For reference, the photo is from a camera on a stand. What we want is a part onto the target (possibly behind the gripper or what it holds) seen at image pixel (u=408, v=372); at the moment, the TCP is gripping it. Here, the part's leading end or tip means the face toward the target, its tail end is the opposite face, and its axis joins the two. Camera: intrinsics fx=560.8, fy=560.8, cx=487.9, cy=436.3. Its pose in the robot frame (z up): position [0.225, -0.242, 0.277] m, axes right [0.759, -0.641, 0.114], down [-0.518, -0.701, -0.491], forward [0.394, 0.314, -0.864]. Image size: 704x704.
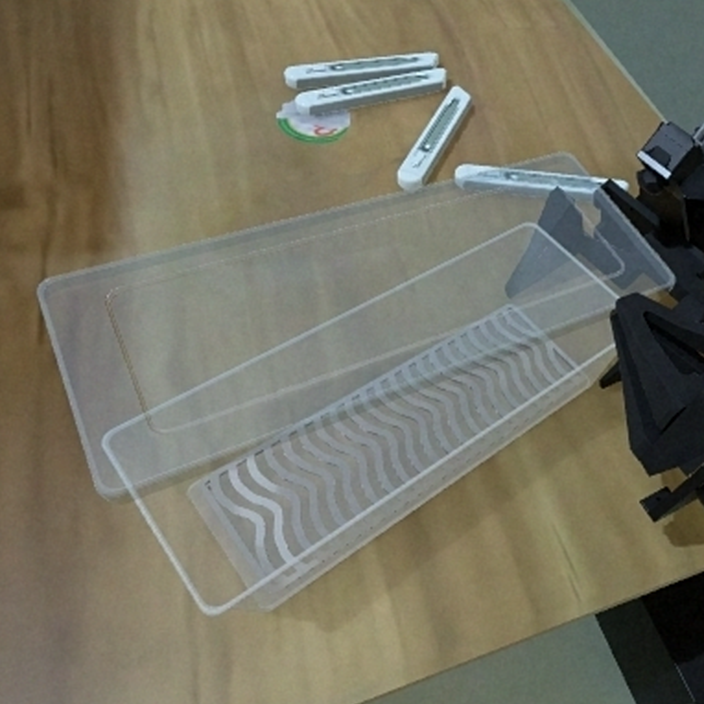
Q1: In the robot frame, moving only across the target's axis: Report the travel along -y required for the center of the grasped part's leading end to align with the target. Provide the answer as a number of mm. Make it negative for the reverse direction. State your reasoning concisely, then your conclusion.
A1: Move right ≈ 6.4 mm, along [0.83, -0.56, 0.00]
Move to the far side ≈ -20.9 mm, along [0.56, 0.83, 0.00]
y: 6.4 × -0.56 + -20.9 × 0.83 = -20.9 mm
Answer: 20.9
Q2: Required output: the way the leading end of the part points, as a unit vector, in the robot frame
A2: [-0.01, 0.05, -1.00]
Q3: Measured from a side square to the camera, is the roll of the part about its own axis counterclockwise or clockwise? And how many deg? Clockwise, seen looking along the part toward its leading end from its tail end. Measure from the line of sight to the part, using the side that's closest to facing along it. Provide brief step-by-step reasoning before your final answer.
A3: Across its leading end, its midline runs from [72, 393] to [616, 223]
Square to the camera, that would run from [74, 277] to [661, 306]
So it's rolled about 25° counterclockwise
Answer: counterclockwise, 25°
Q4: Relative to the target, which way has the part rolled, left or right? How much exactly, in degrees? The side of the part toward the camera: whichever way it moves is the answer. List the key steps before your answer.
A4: Across its leading end, its midline runs from [72, 393] to [616, 223]
Matched to the target, that would run from [94, 441] to [589, 195]
So it's rolled about 10° left
Answer: left, 10°
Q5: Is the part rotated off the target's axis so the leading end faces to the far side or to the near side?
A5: far side
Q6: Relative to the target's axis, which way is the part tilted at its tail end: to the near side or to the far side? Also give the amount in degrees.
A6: near side, 2°
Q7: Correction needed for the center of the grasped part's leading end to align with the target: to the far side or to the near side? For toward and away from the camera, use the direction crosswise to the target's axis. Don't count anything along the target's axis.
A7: near side
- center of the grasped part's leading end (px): [393, 293]
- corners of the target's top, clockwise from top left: [94, 436], [531, 218], [650, 322], [207, 623]
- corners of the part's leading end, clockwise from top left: [42, 294], [565, 161], [674, 292], [108, 510]
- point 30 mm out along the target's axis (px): [407, 336]
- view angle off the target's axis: 36°
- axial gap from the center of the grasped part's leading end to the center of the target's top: 38.2 mm
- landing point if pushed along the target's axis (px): [395, 341]
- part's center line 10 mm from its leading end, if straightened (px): [392, 278]
